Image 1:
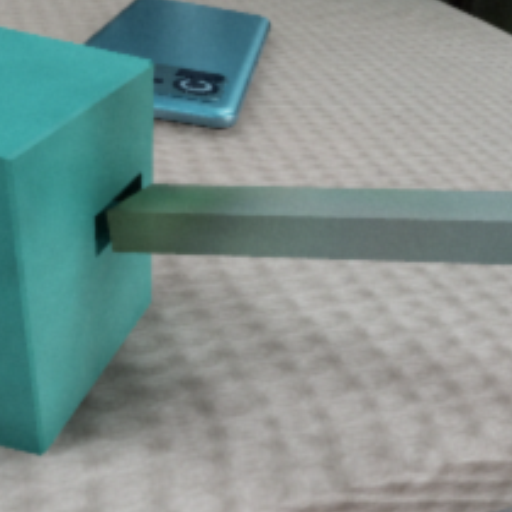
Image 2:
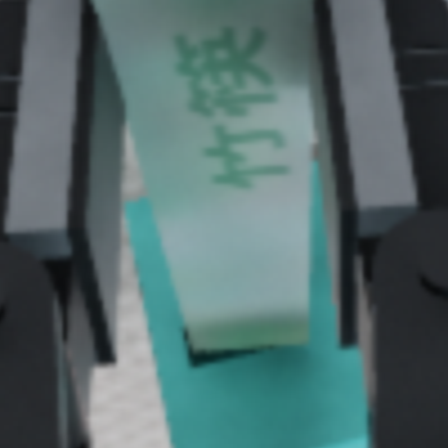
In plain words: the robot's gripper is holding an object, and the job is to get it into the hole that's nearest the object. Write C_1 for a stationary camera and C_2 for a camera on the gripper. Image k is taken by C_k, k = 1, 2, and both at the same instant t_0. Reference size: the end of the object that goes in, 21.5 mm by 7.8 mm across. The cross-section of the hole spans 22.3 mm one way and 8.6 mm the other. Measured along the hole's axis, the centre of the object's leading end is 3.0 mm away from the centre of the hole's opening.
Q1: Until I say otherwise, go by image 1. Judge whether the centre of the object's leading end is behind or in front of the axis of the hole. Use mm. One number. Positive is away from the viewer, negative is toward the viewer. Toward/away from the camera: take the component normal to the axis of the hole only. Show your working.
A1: Image 1: leading end at (132, 215), hole at (120, 212)
Image 2: leading end at (249, 327), hole at (244, 333)
Let g be the gap along the axis, d the offset away from image 1's camera, and s the offset downward in image 1
s ≈ 0.2 mm
In image 1 it looks 2.4 mm out along the axis: 0.93 g + 0.36 d = 2.4
In image 2 it looks 1.1 mm across the axis (right is positive): -0.92 d + 0.39 s = 1.1
Solving: g = 3.0 mm, d = -1.1 mm
Answer: -1.1
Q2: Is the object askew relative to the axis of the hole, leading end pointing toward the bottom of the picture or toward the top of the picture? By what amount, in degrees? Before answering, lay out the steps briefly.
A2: Leading end at (132, 215)
50 mm back along its center line: (385, 222)
If it were straight, that would be at (379, 272)
The difference has a component of 49.7 px toward the top of the picture
At about 5.26 px/mm, that's 49.7 / 5.26 = 9.4 mm
Its back end leans asin(9.4 / 50) = 11° that way, so its leading end points toward the bottom of the picture
Answer: Down, 11°
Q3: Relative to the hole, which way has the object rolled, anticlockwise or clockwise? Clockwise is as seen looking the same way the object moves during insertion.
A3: Clockwise
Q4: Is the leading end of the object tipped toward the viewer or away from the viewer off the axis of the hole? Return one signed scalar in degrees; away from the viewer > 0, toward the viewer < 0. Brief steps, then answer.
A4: If it were straight, the object would be seen about 70° from end-on
It's seen about 67° from end-on
Its back end leans 70 - 67 = 3° toward the viewer, so its leading end points away from the viewer
Answer: 3
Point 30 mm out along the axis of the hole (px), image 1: (266, 245)
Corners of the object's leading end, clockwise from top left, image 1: (106, 211), (150, 183), (154, 219), (112, 252)
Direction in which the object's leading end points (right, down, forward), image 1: [-0.99, -0.04, 0.11]
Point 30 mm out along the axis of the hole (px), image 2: (237, 259)
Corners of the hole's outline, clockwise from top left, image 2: (181, 326), (295, 299), (306, 340), (190, 368)
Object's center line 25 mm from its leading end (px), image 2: (244, 293)
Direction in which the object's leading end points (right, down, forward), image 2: [-0.01, 0.46, 0.89]
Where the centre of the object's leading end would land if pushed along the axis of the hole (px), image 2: (250, 333)
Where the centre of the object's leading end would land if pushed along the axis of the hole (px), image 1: (117, 212)
